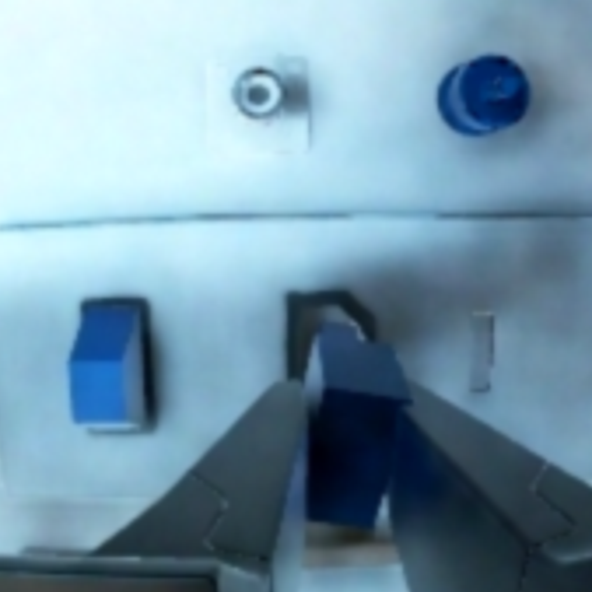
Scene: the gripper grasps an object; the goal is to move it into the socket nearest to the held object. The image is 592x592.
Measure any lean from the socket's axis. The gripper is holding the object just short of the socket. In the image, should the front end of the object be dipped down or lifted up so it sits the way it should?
down
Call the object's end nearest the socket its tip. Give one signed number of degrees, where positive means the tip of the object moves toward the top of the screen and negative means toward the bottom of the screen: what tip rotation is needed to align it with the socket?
-13
